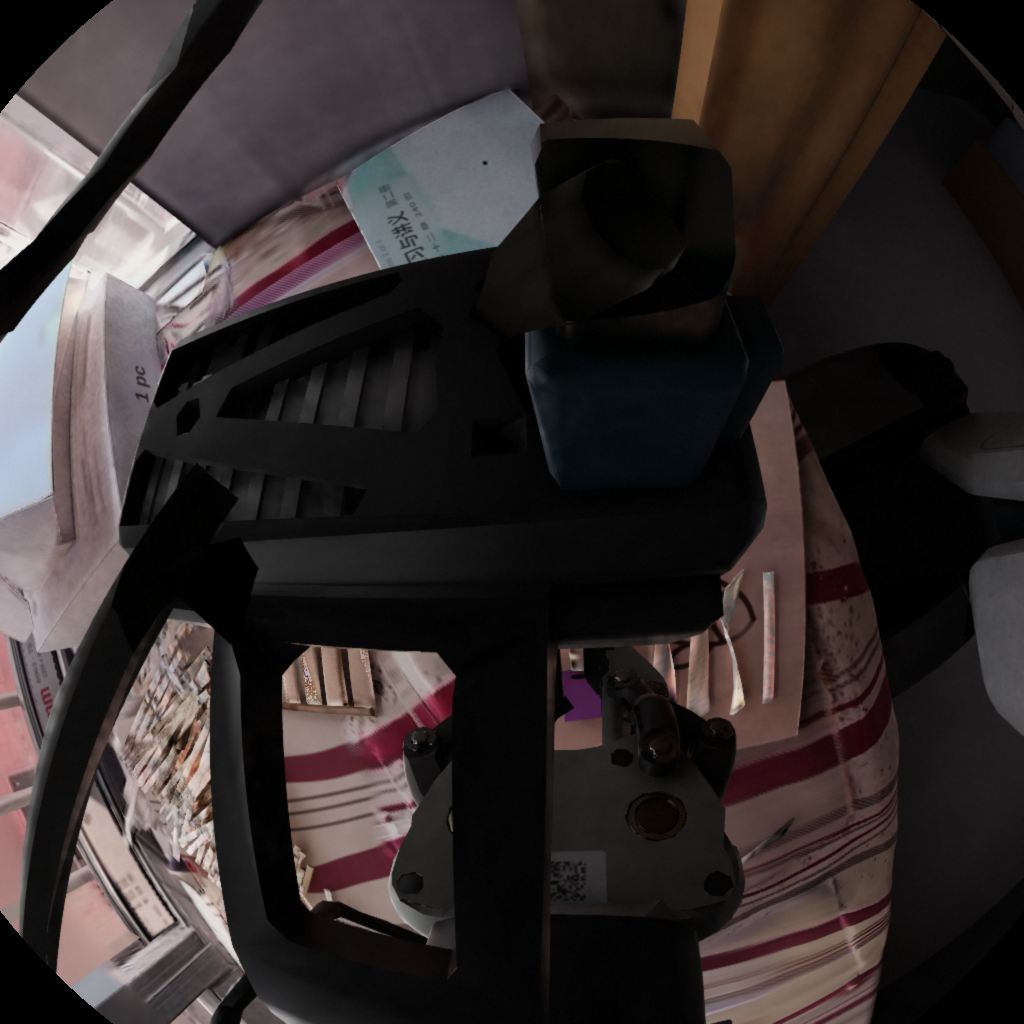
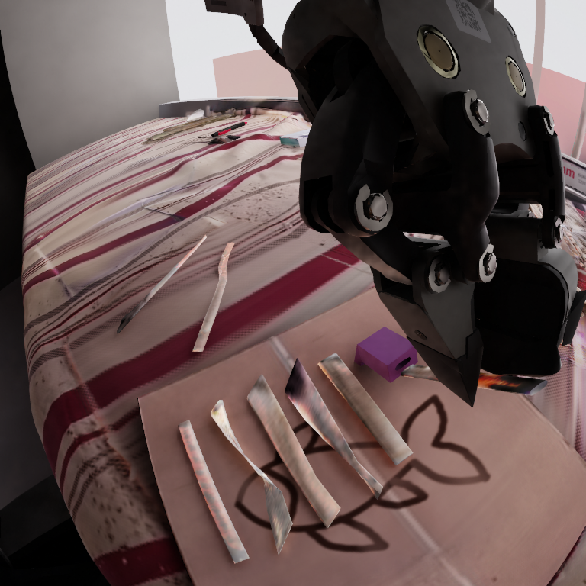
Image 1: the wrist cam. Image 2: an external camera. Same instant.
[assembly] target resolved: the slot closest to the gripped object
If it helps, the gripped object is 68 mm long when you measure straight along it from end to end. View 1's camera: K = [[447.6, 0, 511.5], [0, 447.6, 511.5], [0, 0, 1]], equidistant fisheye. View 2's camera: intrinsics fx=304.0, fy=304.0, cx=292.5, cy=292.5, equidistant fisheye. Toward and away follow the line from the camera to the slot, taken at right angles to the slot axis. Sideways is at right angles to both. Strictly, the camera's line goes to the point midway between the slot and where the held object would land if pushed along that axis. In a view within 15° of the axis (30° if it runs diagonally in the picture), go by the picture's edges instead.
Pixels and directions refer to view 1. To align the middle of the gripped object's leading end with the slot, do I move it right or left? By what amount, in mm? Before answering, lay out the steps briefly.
Leading end at (580, 669), slot at (581, 676)
Gap along the axis ≈ 2.4 mm
Pushed straight in, it lands at (580, 672)
Its miss has a component of 0.3 px left
Scale that way ≈ 2.14 px/mm
Offset = 0.3 / 2.14 = 0.1 mm
So: 0.1 mm right

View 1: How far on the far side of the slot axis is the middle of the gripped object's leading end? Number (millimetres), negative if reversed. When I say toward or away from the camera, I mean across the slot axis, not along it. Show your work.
View 1: leading end at (580, 669), slot at (581, 676)
View 2: leading end at (406, 370), slot at (403, 363)
Let g be the gap along the axis, d the offset away from view 1's camera, and s the offset to the right in view 1
s ≈ -0.2 mm
In view 1 it looks 3.5 mm out along the axis: 0.78 g + 0.62 d = 3.5
In view 2 it looks 1.5 mm across the axis (down is positive): 0.62 d + 0.78 s = 1.5
Solving: g = 2.4 mm, d = 2.7 mm
So: 2.7

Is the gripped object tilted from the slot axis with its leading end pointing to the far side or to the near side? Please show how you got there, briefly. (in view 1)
If it were straight, the gripped object would be seen about 53° from end-on
It's seen about 29° from end-on
Its tail end leans 53 - 29 = 24° to the near side, so its leading end points to the far side
So: far side
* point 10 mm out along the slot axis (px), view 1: (580, 659)
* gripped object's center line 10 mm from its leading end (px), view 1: (579, 658)
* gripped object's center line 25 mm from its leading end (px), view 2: (445, 376)
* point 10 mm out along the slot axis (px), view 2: (418, 373)
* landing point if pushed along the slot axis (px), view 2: (403, 367)

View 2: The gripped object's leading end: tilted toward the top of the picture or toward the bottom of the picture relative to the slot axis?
down
